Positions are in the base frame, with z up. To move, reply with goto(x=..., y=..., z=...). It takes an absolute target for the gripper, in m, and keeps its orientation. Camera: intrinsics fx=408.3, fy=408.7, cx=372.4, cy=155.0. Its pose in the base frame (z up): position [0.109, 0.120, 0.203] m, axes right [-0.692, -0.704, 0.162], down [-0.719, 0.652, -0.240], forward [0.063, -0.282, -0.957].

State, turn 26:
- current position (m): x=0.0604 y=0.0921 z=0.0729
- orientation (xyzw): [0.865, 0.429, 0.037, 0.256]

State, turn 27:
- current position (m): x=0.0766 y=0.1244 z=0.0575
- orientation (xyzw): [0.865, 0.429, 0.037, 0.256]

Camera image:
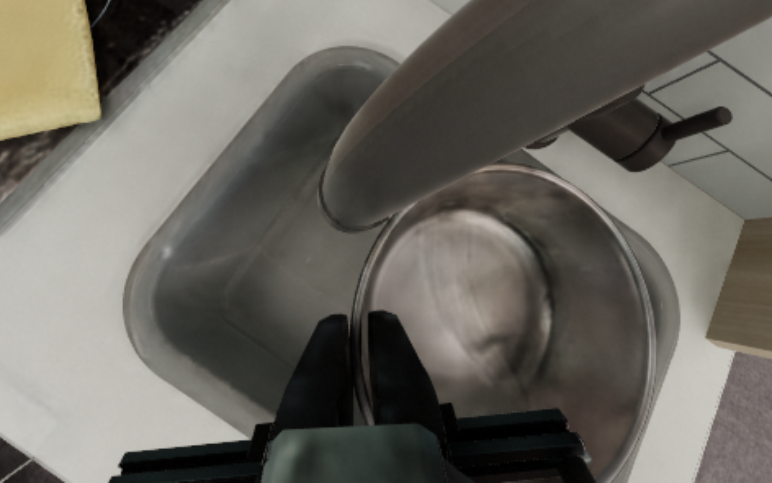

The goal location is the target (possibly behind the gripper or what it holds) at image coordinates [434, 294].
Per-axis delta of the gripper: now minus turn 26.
x=0.0162 y=0.0323 z=-0.0154
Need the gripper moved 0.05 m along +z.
goto(x=0.0766, y=0.1244, z=0.1075)
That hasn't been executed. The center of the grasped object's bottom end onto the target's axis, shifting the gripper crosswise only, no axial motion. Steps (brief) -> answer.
Now at x=0.0766 y=0.1244 z=0.0575
Move by x=0.0098 y=0.0021 z=0.0000
x: 0.0766 + 0.0098 = 0.0864
y: 0.1244 + 0.0021 = 0.1265
z: 0.0575 + 0.0000 = 0.0575
Answer: goto(x=0.0864, y=0.1265, z=0.0575)
